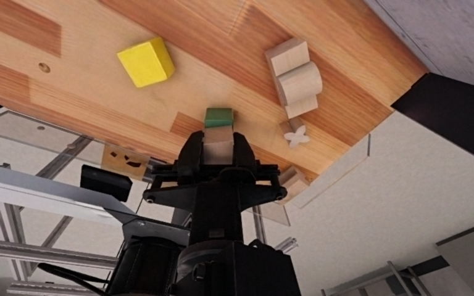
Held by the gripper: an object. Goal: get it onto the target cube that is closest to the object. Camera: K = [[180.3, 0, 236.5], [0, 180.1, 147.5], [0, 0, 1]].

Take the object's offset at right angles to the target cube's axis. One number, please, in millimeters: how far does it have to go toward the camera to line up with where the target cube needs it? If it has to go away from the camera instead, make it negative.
+6 mm
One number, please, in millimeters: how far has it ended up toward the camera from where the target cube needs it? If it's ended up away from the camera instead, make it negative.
-6 mm
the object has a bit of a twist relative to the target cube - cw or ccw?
ccw
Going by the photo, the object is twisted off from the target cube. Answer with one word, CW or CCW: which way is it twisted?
CCW
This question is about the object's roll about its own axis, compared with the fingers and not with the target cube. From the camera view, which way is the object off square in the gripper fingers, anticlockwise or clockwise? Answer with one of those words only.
anticlockwise
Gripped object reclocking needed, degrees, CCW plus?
-9°
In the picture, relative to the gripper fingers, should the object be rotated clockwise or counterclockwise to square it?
It should be rotated clockwise.
